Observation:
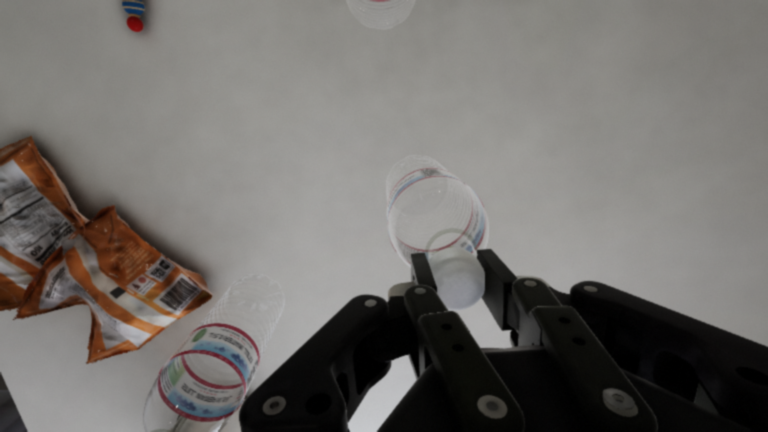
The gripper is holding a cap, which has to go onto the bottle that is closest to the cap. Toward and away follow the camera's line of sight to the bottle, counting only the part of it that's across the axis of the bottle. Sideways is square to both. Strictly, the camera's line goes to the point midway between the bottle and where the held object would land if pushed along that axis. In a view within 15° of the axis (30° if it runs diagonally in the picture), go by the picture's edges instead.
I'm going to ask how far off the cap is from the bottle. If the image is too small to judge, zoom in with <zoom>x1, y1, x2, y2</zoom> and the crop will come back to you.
<zoom>400, 210, 500, 310</zoom>
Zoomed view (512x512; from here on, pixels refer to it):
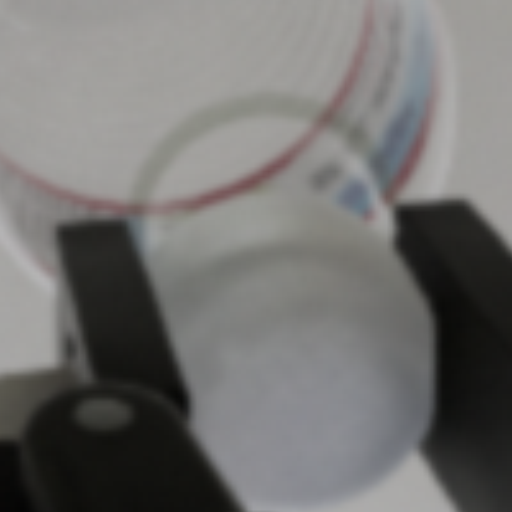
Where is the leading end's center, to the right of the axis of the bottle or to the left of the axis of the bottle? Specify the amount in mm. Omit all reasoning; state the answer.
4.1 mm left
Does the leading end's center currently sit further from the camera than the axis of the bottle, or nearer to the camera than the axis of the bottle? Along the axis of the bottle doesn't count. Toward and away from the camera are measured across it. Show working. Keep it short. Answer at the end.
Leading end at (267, 330), bottle at (284, 268)
Gap along the axis ≈ 2.2 mm
Pushed straight on, it lands at (262, 319)
Its miss has a component of 37.5 px further from the camera
Scale that way ≈ 9.36 px/mm
Offset = 37.5 / 9.36 = 4.0 mm
=> further
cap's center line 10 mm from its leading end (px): (289, 377)
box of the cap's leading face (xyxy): [118, 189, 415, 464]
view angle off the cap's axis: 27°
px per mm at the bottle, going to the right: 10.6
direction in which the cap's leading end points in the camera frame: [-0.01, -0.26, 0.97]
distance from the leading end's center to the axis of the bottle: 5.7 mm
